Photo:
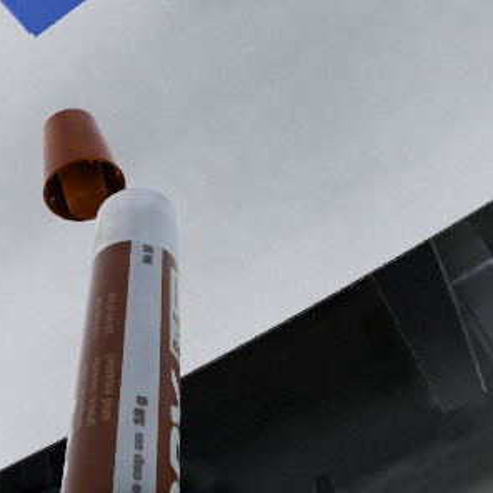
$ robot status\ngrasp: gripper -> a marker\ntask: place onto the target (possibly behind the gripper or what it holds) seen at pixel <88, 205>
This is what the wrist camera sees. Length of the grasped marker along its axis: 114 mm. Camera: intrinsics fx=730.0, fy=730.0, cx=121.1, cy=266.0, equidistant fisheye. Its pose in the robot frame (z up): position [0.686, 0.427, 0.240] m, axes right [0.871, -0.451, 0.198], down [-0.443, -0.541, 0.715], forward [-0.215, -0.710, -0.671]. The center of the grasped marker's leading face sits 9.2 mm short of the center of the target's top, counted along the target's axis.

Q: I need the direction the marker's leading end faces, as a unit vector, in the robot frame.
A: [0.18, -0.21, -0.96]
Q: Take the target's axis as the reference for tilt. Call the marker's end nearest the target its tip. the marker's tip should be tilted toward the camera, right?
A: yes
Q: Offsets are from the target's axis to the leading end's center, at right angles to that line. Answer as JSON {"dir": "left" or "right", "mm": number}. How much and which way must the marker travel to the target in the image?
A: {"dir": "left", "mm": 9.5}
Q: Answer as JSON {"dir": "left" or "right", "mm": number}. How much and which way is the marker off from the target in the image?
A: {"dir": "right", "mm": 9.5}
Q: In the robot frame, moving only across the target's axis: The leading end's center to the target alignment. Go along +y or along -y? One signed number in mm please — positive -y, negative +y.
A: -2.5
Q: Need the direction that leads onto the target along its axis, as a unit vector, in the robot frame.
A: [0.00, 0.00, -1.00]
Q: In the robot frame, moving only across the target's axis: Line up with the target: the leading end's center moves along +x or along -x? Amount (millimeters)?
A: -x, 9.1 mm
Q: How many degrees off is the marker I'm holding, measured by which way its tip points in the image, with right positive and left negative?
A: 13°
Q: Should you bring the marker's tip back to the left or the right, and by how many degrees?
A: The left, 13°
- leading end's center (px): [138, 221]
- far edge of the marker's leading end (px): [145, 253]
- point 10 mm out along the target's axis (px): [96, 236]
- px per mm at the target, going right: 4.5
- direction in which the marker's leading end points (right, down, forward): [0.06, -0.65, 0.76]
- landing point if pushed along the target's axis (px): [129, 193]
